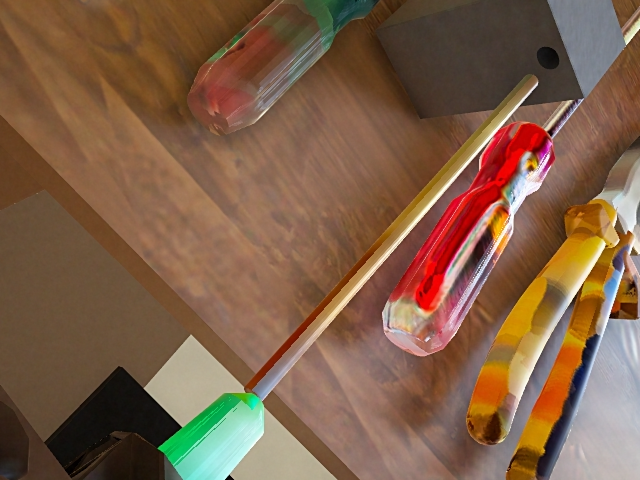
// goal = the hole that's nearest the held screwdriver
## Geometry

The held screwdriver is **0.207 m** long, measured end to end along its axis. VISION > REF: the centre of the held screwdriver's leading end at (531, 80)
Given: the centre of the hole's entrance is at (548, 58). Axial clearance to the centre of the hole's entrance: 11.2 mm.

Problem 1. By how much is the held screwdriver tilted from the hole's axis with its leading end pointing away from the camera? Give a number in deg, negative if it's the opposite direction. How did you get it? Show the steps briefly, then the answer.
If it were straight, the held screwdriver would be seen about 42° from end-on
It's seen about 35° from end-on
Its back end leans 42 - 35 = 7° closer to the camera, so its leading end points farther from the camera
=> 7
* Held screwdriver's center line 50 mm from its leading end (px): (445, 165)
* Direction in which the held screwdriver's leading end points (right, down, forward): [0.61, -0.57, 0.55]
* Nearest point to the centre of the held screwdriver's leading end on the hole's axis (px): (530, 78)
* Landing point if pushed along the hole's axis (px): (548, 60)
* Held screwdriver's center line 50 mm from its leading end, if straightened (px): (443, 185)
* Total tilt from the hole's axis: 8°
